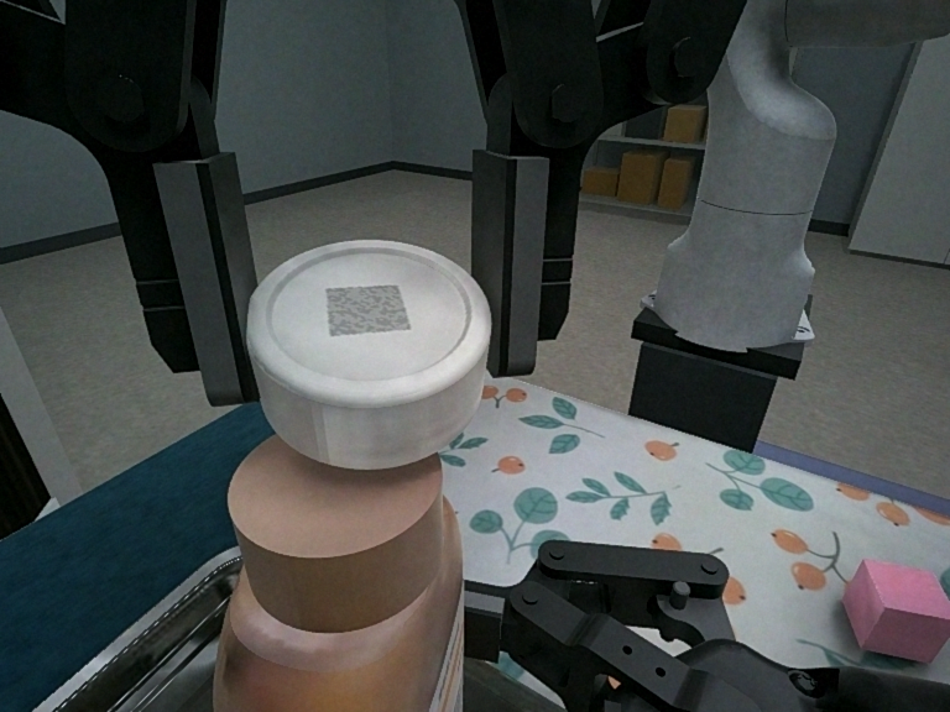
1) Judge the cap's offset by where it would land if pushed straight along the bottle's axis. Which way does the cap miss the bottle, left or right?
right

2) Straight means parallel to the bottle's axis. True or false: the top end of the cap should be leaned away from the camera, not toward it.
True

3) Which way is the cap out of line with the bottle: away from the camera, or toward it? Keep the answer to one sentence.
It is out of line away from the camera.

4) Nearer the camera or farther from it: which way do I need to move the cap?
Nearer the camera.

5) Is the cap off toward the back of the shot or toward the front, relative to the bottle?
Toward the back
